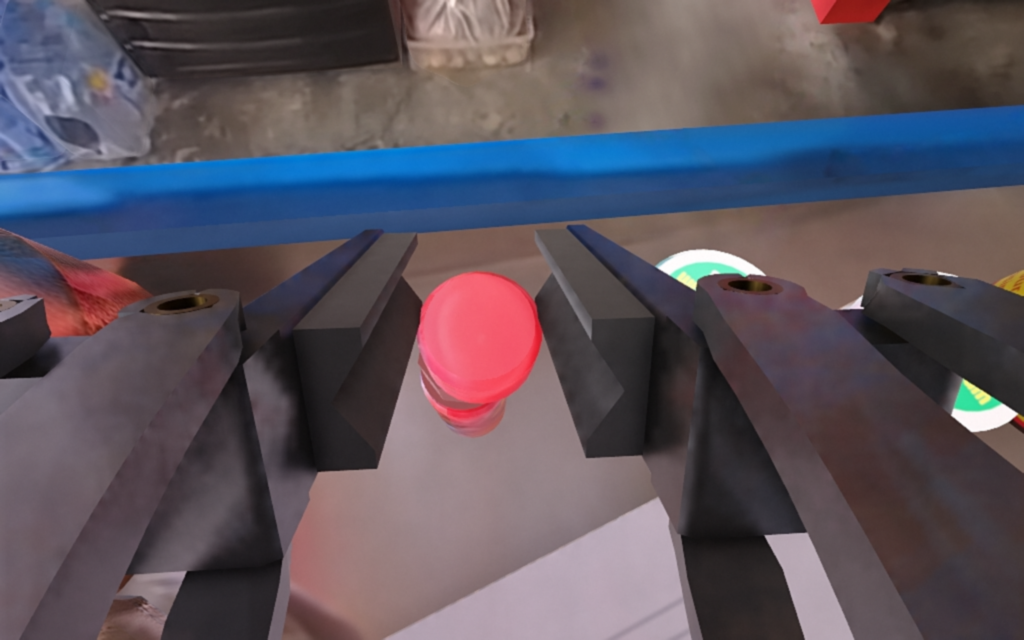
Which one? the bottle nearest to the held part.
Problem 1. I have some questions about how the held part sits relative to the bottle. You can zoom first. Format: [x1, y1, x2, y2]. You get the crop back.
[370, 240, 610, 480]
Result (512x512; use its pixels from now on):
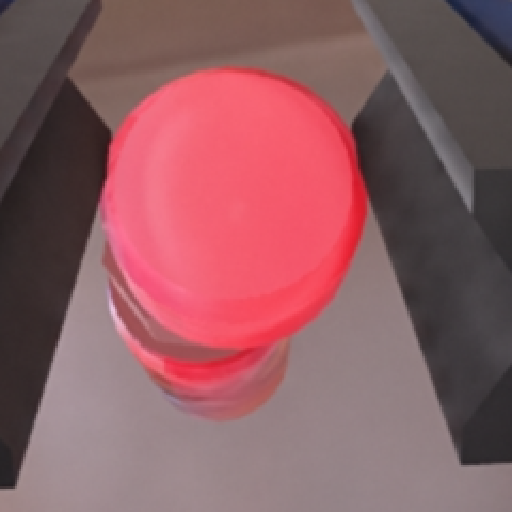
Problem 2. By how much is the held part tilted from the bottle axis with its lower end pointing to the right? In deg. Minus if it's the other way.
-0.9
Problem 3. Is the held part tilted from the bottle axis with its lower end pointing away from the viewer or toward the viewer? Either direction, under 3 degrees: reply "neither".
neither
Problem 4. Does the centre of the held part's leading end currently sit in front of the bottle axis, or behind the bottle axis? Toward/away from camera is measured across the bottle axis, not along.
In front
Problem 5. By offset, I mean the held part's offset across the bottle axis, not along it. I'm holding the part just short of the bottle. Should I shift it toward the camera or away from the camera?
I should shift it away from the camera.
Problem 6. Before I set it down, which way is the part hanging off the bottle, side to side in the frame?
Right
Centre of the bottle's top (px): (191, 238)
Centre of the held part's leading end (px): (235, 230)
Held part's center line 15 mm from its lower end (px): (234, 194)
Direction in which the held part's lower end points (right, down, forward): [-0.05, 0.32, 0.95]
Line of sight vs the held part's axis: 15.4 degrees
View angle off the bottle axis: 15.9 degrees
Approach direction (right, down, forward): [-0.03, 0.33, 0.94]
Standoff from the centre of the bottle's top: 9 mm
